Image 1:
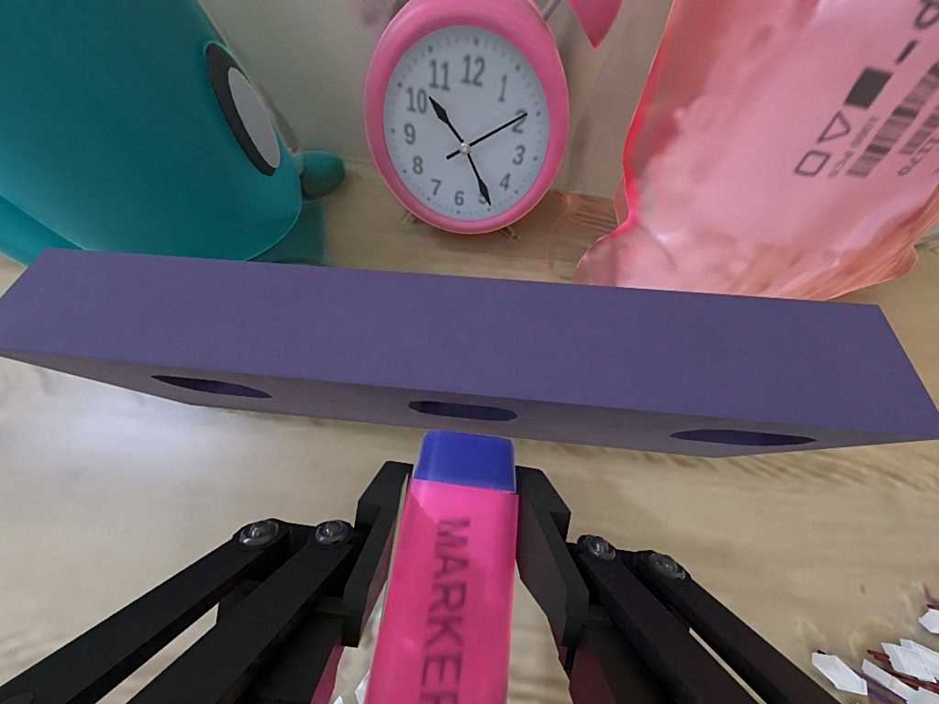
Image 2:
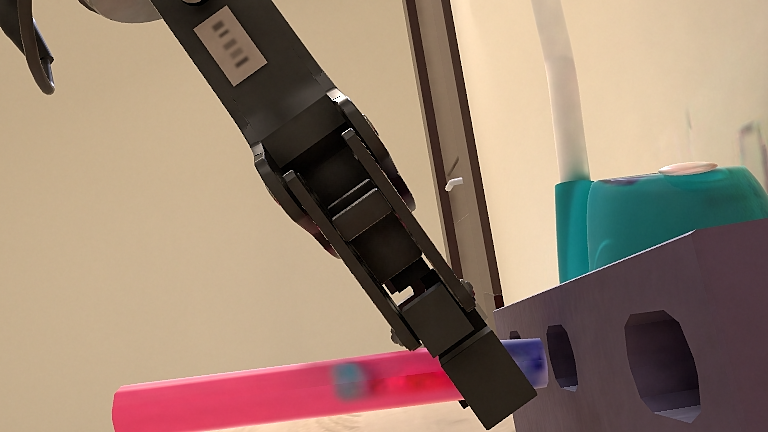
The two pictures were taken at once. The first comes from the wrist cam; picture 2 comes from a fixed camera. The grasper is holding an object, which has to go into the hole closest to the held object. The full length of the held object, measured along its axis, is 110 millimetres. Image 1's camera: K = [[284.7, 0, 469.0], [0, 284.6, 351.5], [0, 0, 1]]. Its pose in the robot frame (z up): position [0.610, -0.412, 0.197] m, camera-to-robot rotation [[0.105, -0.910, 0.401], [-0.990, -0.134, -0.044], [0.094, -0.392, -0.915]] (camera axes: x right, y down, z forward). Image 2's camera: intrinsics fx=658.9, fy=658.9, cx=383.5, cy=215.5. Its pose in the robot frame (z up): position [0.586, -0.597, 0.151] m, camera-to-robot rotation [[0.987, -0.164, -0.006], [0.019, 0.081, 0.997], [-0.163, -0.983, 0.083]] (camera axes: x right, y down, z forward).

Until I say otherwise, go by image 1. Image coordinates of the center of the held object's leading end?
x=469, y=438
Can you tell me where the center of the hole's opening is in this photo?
x=462, y=411
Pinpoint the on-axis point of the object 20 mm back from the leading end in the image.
x=459, y=529
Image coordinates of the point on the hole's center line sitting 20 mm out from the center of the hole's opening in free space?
x=452, y=494
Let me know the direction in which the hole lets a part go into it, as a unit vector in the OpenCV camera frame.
[0.10, -0.91, 0.40]
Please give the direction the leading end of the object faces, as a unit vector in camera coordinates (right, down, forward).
[0.11, -0.88, 0.46]
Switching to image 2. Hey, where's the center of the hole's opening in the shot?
x=561, y=357
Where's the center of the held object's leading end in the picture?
x=538, y=361
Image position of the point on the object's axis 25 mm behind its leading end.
x=444, y=370
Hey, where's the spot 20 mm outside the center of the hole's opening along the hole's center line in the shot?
x=487, y=369
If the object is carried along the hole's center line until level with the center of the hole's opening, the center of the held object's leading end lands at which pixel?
x=563, y=357
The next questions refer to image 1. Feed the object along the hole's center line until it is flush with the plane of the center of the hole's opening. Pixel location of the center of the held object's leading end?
x=471, y=412
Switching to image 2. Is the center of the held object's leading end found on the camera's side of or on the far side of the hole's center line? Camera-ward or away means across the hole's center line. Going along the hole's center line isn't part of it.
Camera's side
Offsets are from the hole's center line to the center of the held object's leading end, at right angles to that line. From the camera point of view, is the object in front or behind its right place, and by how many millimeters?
In front, 2 mm
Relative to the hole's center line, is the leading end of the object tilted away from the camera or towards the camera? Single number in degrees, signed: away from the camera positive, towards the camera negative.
0
